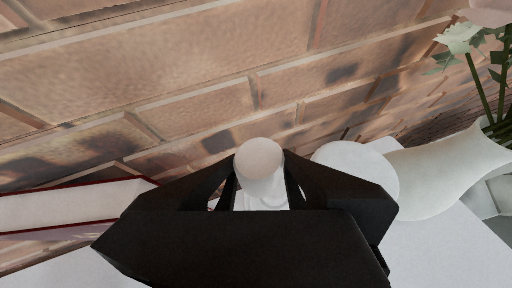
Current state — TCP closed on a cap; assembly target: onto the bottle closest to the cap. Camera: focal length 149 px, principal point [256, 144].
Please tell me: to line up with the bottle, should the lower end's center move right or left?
right

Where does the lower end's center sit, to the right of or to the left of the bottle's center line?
left
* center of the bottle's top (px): [274, 182]
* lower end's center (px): [260, 175]
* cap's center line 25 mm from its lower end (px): [258, 159]
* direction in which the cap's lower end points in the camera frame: [0.08, 0.60, 0.79]
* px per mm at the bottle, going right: 1.1
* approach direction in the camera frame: [0.11, 0.54, 0.84]

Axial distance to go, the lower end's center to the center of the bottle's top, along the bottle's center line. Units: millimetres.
Can't tell exactly at this size: about 17 to 32 mm. A closer look would help.
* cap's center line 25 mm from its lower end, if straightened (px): [257, 162]
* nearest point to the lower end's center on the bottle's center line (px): [273, 174]
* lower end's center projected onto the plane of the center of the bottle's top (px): [262, 182]
